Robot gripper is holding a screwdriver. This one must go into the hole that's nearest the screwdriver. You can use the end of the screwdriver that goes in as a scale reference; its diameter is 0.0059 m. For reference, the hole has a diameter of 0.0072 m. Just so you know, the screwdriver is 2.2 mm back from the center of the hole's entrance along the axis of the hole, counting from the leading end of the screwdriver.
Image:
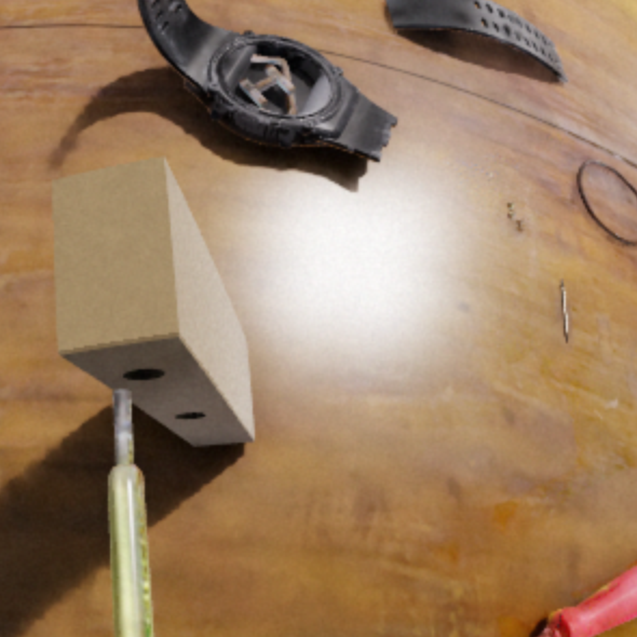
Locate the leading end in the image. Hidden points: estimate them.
(121,390)
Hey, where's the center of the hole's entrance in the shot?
(144,374)
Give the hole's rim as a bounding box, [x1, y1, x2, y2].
[122, 368, 165, 380]
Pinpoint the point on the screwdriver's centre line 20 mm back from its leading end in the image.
(126,502)
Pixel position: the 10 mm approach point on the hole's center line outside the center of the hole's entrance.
(147,431)
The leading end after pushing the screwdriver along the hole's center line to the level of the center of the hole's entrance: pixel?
(120,378)
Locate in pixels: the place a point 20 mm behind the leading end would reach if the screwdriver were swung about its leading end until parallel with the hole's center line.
(128,505)
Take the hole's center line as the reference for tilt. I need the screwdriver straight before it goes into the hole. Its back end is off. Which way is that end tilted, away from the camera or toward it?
Toward the camera.
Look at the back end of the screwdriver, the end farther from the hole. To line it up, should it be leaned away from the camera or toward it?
Away
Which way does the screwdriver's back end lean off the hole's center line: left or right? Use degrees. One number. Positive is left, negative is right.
0.7
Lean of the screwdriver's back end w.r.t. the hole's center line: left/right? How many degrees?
0.7° left
